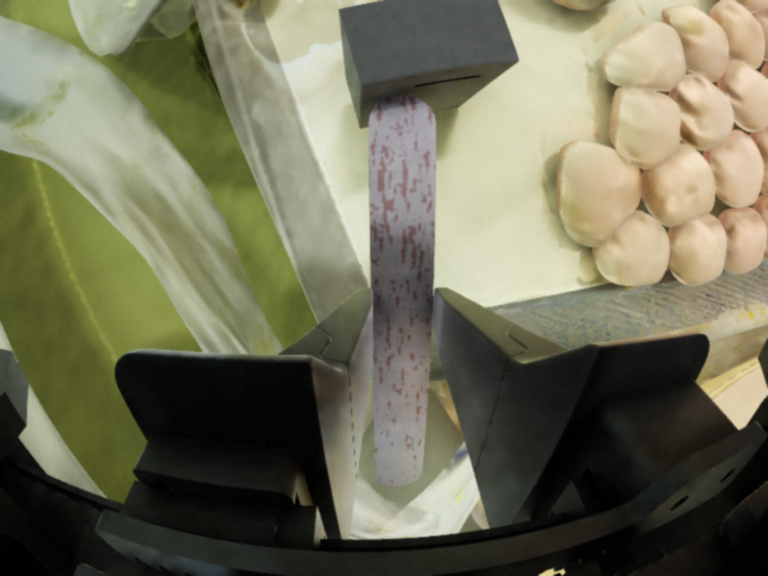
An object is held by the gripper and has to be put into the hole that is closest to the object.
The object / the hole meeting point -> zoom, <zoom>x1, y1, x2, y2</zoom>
<zoom>250, 30, 580, 360</zoom>
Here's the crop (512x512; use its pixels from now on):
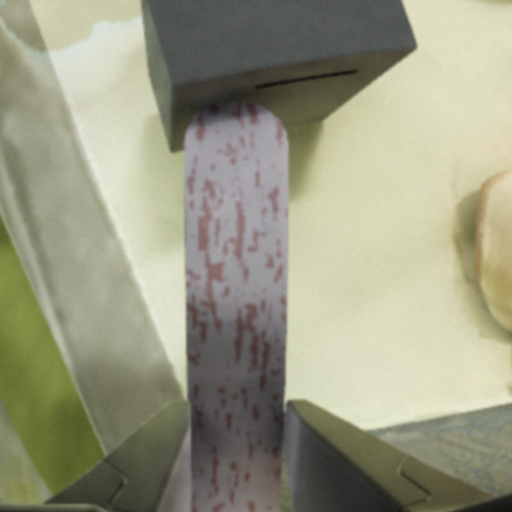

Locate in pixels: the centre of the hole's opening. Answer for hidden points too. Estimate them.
(308, 78)

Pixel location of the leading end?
(236, 102)

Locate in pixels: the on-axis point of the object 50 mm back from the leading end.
(236, 356)

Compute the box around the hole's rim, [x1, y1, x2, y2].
[254, 69, 360, 89]

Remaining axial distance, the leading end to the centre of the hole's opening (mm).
1.2 mm

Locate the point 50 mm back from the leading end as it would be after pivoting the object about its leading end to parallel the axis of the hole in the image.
(300, 348)

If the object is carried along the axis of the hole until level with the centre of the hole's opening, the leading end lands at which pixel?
(234, 96)

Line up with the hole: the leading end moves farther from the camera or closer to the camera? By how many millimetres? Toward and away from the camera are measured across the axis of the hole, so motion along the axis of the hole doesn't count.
Closer, 0.1 mm

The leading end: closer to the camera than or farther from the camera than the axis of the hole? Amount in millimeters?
Farther, 0.1 mm

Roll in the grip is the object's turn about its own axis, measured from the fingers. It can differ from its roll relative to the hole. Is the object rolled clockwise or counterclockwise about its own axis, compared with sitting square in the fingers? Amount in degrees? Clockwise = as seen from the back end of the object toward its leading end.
Clockwise, 4°

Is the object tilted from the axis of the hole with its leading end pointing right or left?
Right

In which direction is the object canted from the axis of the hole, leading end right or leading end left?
Right
